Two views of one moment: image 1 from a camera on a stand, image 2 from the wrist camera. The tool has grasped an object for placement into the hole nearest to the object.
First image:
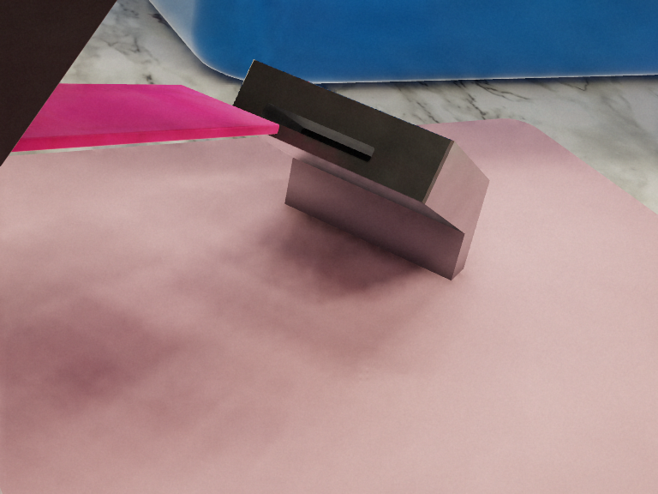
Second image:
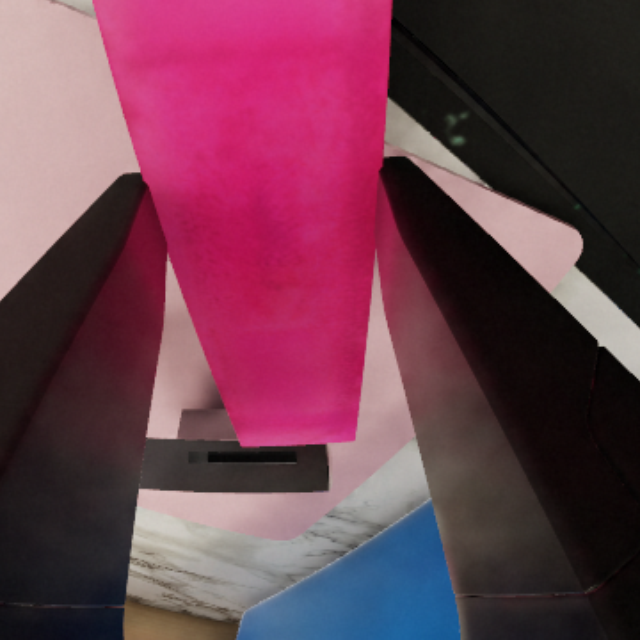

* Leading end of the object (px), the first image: (229, 108)
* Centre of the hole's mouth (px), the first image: (316, 131)
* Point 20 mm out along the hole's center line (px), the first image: (284, 108)
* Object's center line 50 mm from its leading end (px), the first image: (74, 112)
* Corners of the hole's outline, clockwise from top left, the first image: (267, 102), (375, 147), (368, 162), (260, 116)
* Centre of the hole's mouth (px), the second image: (241, 458)
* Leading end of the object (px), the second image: (298, 441)
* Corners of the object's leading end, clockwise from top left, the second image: (242, 439), (353, 433), (354, 441), (242, 447)
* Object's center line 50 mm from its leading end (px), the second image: (285, 351)
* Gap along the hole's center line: 13 mm
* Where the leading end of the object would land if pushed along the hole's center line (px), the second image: (301, 442)
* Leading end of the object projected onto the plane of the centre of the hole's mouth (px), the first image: (251, 122)
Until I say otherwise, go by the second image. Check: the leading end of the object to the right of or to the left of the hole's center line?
Right
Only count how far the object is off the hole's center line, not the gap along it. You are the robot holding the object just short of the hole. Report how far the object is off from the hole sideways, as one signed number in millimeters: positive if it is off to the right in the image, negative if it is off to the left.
+16 mm
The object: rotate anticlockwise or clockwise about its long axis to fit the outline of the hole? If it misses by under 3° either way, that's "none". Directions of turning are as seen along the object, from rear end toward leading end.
none
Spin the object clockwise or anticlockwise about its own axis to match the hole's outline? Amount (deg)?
Clockwise, 1.3°
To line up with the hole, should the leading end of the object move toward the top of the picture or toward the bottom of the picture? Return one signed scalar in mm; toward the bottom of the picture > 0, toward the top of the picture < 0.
5
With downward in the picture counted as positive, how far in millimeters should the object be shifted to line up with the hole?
+5 mm
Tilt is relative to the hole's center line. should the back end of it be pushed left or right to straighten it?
left
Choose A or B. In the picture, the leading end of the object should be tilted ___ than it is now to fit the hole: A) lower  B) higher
B
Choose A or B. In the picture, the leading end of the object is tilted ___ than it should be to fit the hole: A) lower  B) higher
A
